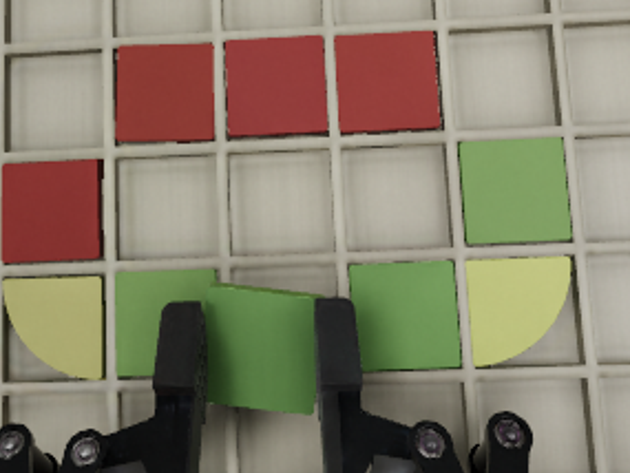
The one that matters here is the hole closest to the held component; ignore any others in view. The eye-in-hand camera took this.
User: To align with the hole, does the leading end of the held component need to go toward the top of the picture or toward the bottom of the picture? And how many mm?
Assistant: up, 3.3 mm
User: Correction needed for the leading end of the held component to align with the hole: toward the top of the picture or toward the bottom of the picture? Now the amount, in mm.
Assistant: up, 3.3 mm
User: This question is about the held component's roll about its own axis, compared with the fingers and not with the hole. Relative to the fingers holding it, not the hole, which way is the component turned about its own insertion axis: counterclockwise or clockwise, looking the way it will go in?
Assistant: Clockwise
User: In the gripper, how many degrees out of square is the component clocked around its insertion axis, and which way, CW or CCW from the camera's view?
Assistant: 9° CW
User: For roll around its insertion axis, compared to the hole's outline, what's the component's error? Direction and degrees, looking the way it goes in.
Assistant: Clockwise 9°
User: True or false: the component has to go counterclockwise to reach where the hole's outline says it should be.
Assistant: True.
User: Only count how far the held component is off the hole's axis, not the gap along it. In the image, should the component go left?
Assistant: No
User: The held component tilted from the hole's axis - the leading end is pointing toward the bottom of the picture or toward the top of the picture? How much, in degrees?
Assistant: Unclear from this view: probably between 22° up and 12° down. I'd look again from closer, or from another side.
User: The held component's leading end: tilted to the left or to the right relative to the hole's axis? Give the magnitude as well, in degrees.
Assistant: Can't tell exactly from this view: probably between 13° left and 21° right. I'd look again from closer, or from another side.
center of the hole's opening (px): (285, 320)
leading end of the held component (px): (261, 345)
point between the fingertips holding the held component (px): (259, 331)
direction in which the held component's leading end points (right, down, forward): [0.03, -0.09, 1.00]
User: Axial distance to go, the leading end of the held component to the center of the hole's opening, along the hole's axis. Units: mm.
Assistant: Can't tell exactly from nearly end-on: about 12 to 29 mm. A side view would help.
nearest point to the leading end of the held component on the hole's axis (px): (284, 329)
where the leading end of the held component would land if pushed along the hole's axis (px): (265, 333)
